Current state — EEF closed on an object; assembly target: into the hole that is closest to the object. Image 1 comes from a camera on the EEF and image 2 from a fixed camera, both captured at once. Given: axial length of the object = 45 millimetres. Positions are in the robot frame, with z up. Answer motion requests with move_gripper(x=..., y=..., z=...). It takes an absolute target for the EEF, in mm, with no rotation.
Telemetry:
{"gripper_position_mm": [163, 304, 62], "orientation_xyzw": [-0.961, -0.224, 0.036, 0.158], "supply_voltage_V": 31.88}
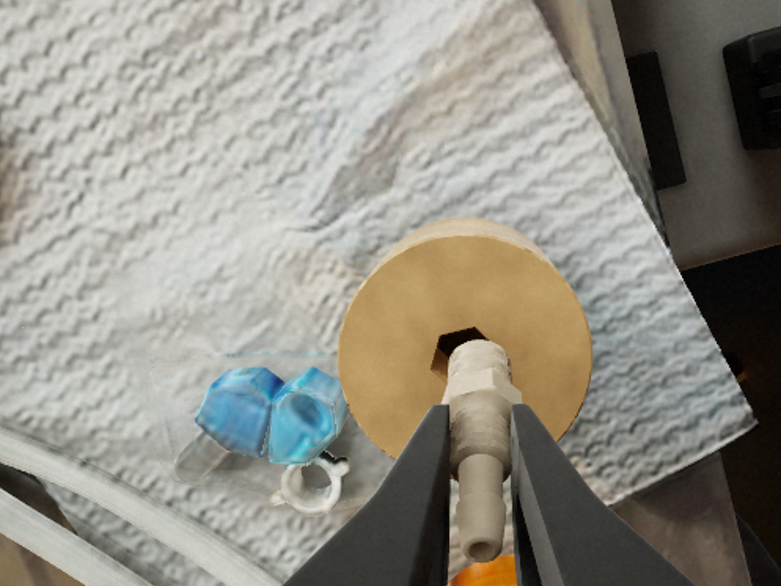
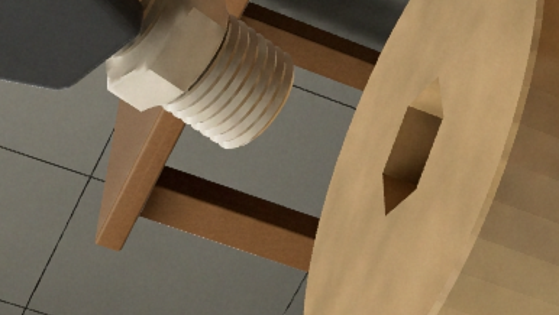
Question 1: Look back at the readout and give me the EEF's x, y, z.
[163, 304, 62]

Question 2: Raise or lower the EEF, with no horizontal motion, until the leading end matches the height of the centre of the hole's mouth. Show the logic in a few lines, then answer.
Now at [163, 304, 62]
Move by [0, 0, -18]
x: 163 + 0 = 163
y: 304 + 0 = 304
z: 62 - 18 = 44
=> move_gripper(x=163, y=304, z=44)

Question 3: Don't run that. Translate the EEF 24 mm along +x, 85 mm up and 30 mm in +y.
move_gripper(x=187, y=334, z=147)
